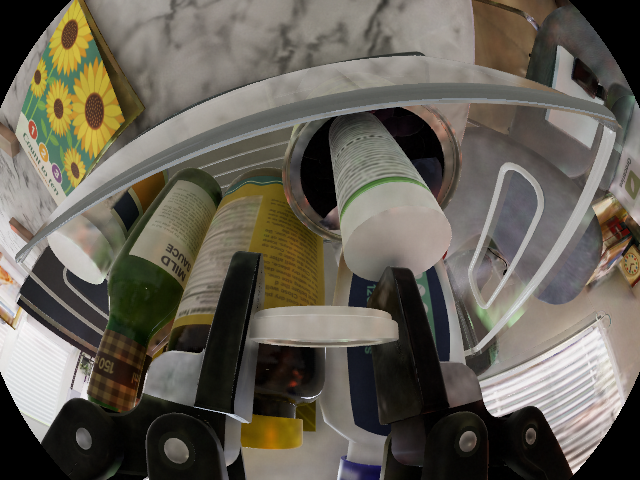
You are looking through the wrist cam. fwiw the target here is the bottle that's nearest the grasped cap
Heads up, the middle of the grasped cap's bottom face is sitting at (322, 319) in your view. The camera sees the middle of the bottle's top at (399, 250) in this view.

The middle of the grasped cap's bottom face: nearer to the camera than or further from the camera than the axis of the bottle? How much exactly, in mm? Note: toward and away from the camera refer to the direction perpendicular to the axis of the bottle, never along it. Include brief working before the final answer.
Leading end at (322, 319), bottle at (399, 250)
Gap along the axis ≈ 14.7 mm
Pushed straight on, it lands at (321, 269)
Its miss has a component of 6.1 px further from the camera
Scale that way ≈ 2.42 px/mm
Offset = 6.1 / 2.42 = 2.5 mm
Answer: further, 2.5 mm

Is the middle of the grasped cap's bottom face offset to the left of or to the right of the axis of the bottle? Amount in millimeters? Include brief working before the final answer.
Leading end at (322, 319), bottle at (399, 250)
Gap along the axis ≈ 14.7 mm
Pushed straight on, it lands at (321, 269)
Its miss has a component of 81.0 px to the left
Scale that way ≈ 3.85 px/mm
Offset = 81.0 / 3.85 = 21.0 mm
Answer: left, 21.0 mm

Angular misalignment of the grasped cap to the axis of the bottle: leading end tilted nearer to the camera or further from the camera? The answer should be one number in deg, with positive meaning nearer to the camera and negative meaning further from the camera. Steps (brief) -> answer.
If it were straight, the grasped cap would be seen about 65° from end-on
It's seen about 81° from end-on
Its tail end leans 81 - 65 = 16° further from the camera, so its leading end points nearer to the camera
Answer: 16

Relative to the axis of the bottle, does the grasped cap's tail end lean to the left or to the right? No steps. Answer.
left

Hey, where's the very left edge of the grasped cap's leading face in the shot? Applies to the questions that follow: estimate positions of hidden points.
(260, 319)

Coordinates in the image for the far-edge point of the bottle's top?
(398, 282)

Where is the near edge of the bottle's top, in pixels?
(400, 205)

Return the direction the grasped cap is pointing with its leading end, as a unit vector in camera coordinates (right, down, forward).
[0.01, -0.88, 0.48]

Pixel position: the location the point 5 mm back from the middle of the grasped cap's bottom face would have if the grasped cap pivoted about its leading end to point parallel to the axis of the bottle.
(323, 339)
